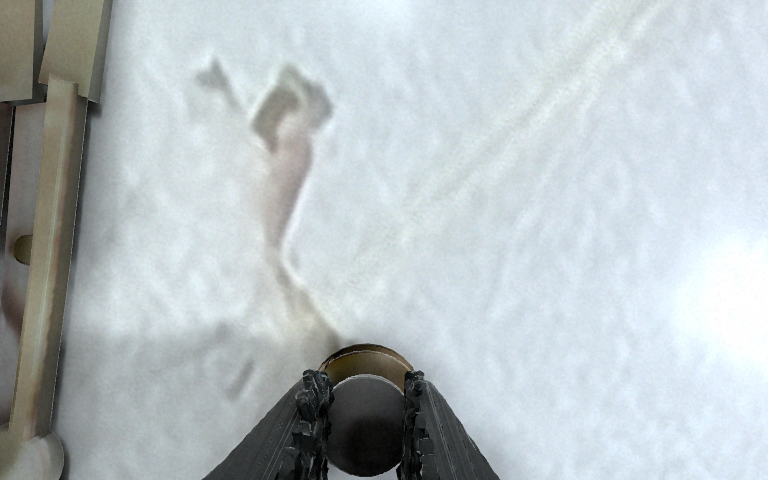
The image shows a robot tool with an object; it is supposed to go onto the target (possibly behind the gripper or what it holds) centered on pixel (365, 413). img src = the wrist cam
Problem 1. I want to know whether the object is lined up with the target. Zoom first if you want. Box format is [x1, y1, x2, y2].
[200, 220, 460, 480]
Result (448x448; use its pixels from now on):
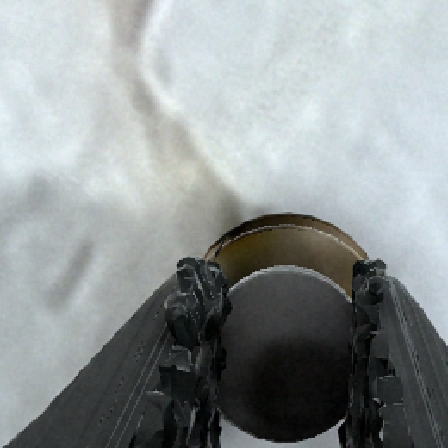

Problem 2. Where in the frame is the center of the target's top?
(284, 333)

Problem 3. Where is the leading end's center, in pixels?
(285, 347)

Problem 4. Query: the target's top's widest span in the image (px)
215

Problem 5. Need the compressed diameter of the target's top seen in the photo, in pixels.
211

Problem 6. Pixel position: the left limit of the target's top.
(177, 329)

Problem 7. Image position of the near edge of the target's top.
(289, 225)

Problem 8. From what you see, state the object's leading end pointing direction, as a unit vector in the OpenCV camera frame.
[-0.01, 0.12, 0.99]

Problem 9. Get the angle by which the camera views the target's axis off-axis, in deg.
17

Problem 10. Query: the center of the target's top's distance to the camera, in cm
11.2 cm

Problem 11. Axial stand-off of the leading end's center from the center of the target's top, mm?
5 mm

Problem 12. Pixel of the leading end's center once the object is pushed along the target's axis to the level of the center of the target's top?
(286, 331)

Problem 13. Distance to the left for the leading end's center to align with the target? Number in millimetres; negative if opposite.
0

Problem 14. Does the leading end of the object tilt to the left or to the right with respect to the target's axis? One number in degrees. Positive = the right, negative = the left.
1

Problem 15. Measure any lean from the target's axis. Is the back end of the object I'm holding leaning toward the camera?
Yes.

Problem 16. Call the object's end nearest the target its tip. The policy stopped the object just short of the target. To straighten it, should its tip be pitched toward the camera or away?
Its tip should be pitched toward the camera.

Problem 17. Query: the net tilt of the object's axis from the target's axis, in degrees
7
